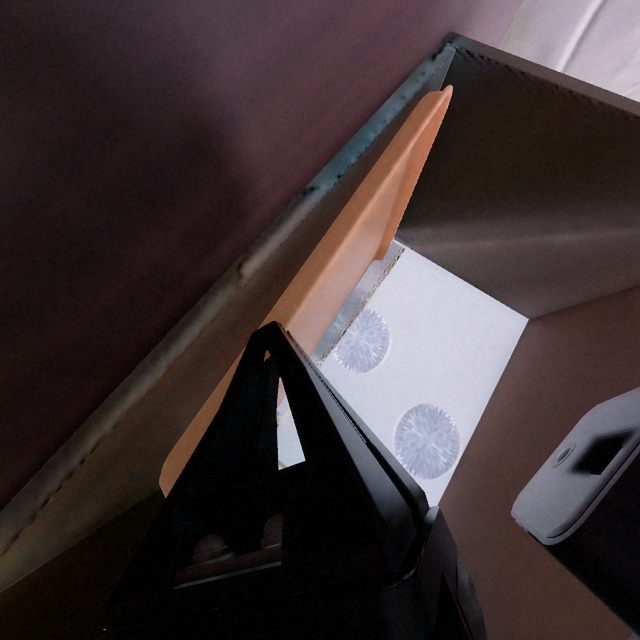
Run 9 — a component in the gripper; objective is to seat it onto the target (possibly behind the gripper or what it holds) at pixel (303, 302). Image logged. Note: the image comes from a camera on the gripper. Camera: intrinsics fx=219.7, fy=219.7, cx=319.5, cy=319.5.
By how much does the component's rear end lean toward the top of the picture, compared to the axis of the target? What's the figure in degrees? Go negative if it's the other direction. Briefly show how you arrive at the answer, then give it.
Leading end at (325, 303)
10 mm back along its center line: (334, 308)
If it were straight, that would be at (334, 308)
The difference has a component of 0.8 px toward the top of the picture
At about 1.04 px/mm, that's 0.8 / 1.04 = 0.8 mm
Its rear end leans asin(0.8 / 10) = 5° that way, so its leading end points toward the bottom of the picture
Answer: 5
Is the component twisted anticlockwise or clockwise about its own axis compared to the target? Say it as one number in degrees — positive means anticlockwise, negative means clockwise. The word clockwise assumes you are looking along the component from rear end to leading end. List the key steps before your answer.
Across its leading end, its midline runs from (238, 435) to (393, 200)
Matched to the target, that would run from (236, 437) to (392, 203)
So it's rolled about 2° anticlockwise
Answer: 2
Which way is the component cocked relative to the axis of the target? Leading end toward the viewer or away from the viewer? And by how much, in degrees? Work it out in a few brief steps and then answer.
If it were straight, the component would be seen about 79° from end-on
It's seen about 78° from end-on
Its rear end leans 79 - 78 = 1° toward the viewer, so its leading end points away from the viewer
Answer: 1 deg away
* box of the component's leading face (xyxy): [137, 79, 433, 494]
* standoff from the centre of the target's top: 14.8 mm
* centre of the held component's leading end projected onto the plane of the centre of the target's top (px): (313, 294)
